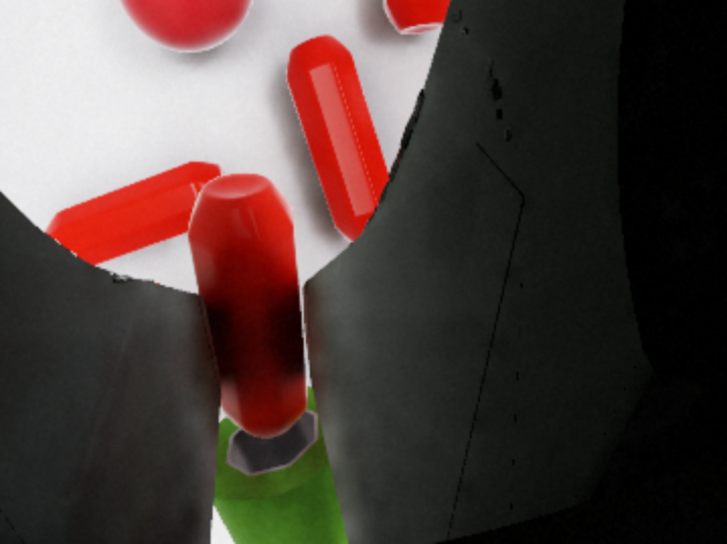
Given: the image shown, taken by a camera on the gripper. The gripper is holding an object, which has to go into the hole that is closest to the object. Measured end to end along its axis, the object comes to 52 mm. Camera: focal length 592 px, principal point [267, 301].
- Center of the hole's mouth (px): [272, 437]
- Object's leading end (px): [267, 418]
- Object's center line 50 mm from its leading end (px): [237, 197]
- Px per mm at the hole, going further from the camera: 3.0
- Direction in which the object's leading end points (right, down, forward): [0.10, 0.82, 0.57]
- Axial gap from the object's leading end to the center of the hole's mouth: 2 mm
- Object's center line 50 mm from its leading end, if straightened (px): [165, 198]
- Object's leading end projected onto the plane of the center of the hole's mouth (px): [271, 426]
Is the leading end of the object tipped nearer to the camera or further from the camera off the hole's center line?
Further
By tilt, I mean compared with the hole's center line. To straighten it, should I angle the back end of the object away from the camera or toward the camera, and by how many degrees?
Away from the camera, 13 degrees
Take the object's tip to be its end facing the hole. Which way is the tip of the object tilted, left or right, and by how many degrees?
Left, 12 degrees
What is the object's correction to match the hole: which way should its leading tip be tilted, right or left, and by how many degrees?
Right, 12 degrees
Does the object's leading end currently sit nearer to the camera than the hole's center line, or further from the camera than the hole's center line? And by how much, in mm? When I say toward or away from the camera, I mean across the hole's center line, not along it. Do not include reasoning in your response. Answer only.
Further, 3 mm
